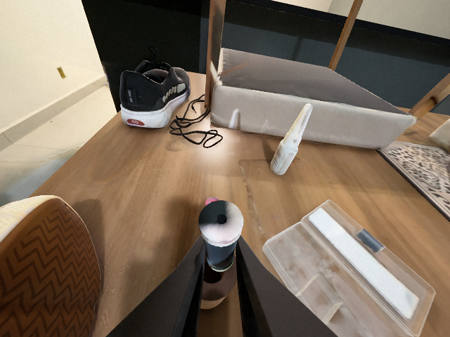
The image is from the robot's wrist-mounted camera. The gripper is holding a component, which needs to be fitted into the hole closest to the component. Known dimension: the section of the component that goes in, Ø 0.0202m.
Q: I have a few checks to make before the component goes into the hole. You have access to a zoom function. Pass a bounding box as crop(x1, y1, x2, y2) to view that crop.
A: crop(170, 190, 300, 320)
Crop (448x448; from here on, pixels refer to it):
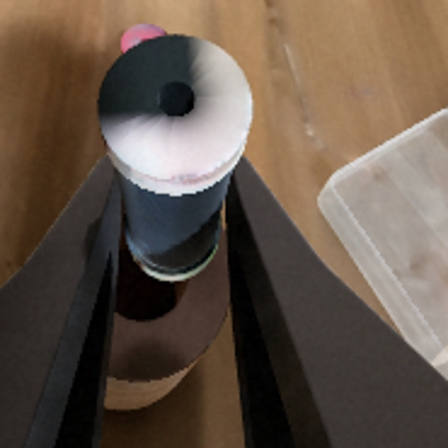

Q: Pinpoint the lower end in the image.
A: (172, 226)

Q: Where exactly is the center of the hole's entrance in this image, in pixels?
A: (143, 264)

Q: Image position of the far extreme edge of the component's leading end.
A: (188, 180)

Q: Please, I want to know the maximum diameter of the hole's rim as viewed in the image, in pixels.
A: 107

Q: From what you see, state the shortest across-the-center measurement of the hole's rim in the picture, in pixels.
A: 94

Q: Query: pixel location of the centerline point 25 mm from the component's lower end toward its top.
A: (173, 189)

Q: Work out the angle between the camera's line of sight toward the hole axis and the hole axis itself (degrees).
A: 16

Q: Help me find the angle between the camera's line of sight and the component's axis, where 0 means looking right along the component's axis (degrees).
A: 14

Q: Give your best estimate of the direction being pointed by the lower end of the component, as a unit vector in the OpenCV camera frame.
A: [-0.03, 0.67, 0.74]

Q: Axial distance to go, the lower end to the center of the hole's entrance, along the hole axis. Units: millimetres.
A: 16 mm

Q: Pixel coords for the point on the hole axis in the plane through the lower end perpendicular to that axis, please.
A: (150, 241)

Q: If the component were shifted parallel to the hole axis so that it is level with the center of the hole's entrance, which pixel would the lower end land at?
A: (164, 250)

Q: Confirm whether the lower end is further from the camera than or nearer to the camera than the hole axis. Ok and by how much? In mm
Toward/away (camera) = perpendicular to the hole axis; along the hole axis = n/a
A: 4 mm further

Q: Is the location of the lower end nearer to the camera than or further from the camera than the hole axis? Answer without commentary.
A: Further

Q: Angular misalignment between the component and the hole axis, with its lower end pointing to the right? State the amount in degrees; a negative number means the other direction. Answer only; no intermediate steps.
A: +5

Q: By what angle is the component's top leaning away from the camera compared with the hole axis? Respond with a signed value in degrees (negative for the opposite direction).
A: -6

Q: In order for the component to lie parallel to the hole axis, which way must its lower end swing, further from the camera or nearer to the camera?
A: Nearer
